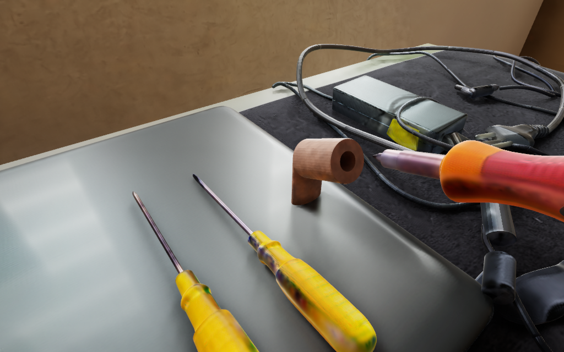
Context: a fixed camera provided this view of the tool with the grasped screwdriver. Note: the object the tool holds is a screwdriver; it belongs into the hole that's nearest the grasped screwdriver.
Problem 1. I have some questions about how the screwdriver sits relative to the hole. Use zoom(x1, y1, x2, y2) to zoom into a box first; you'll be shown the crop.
zoom(280, 70, 450, 240)
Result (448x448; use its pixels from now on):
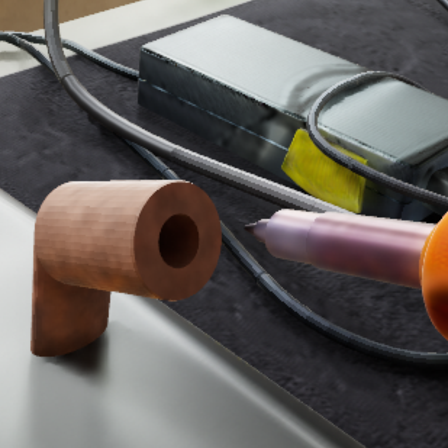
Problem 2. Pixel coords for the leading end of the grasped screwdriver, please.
(246, 227)
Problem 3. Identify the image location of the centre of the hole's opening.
(179, 241)
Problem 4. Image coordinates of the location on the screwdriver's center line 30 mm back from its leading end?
(414, 255)
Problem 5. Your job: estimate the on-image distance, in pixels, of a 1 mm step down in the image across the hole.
5.8
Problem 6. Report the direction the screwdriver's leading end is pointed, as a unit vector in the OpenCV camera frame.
[-0.43, -0.17, 0.88]
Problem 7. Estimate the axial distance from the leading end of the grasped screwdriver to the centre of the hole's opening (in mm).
16.5 mm
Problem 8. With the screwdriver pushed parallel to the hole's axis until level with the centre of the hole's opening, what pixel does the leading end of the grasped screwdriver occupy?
(171, 223)
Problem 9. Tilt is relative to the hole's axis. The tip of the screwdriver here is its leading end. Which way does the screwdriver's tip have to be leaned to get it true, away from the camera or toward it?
Toward
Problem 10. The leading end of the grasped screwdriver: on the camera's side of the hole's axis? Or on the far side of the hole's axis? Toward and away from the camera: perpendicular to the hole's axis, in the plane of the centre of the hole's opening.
camera's side
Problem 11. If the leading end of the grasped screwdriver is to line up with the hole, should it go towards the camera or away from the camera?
away
